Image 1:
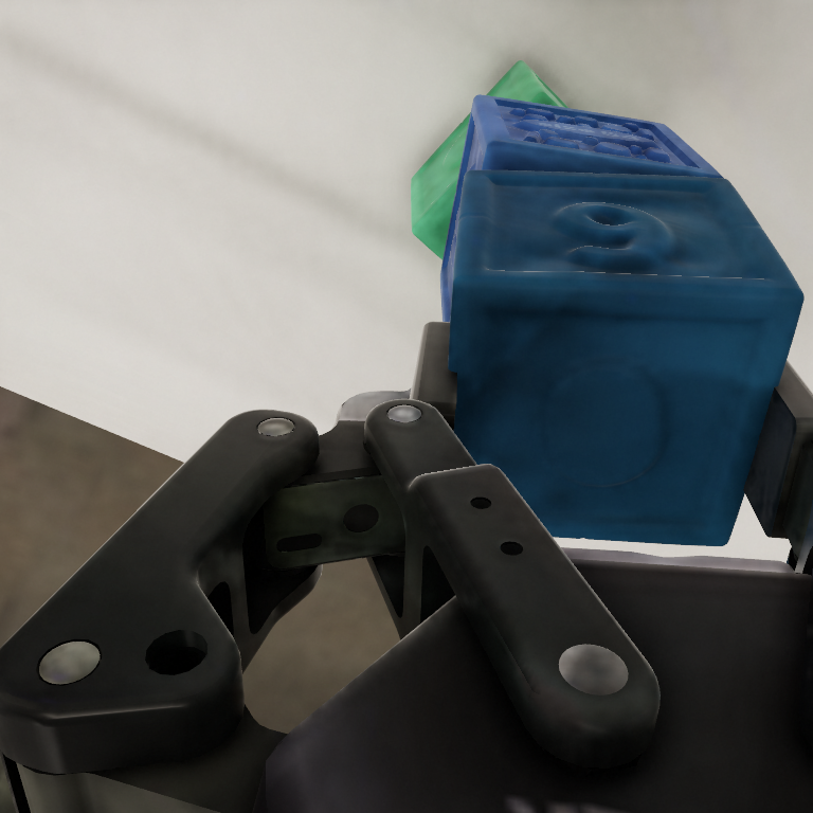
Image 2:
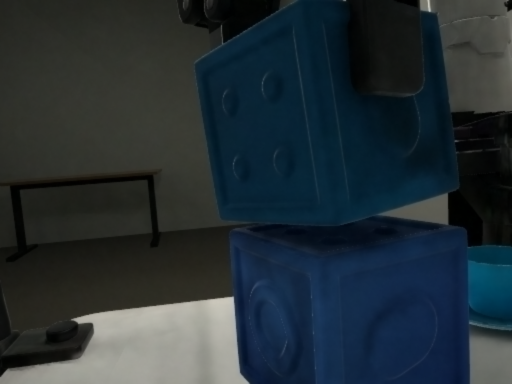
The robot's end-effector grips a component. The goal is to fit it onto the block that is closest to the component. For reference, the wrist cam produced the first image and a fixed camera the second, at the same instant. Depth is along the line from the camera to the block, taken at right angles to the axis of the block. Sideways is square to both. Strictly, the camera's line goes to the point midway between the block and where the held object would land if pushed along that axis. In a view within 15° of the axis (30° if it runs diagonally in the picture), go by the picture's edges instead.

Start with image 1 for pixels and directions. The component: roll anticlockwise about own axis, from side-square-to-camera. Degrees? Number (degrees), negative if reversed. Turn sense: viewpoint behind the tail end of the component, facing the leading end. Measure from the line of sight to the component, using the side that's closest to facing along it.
-16
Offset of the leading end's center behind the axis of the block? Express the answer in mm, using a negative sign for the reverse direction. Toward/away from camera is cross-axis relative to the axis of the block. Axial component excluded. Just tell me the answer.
0.1
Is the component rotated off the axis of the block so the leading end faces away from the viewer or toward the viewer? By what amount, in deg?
1° toward
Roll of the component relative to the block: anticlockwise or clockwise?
Anticlockwise
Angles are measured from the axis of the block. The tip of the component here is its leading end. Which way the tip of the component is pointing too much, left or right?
It points too much to the right.
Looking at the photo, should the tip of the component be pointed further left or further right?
It should be pointed further left.
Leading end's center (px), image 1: [579, 289]
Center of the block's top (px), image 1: [578, 275]
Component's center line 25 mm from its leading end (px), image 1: [589, 344]
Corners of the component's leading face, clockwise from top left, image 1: [463, 165], [731, 175], [680, 396], [452, 383]
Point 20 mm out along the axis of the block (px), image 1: [593, 312]
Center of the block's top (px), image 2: [338, 227]
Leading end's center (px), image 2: [334, 207]
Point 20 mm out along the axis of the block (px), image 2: [335, 165]
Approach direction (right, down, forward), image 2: [0.07, 0.99, 0.10]
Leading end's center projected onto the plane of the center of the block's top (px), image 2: [335, 227]
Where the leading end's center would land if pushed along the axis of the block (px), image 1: [574, 277]
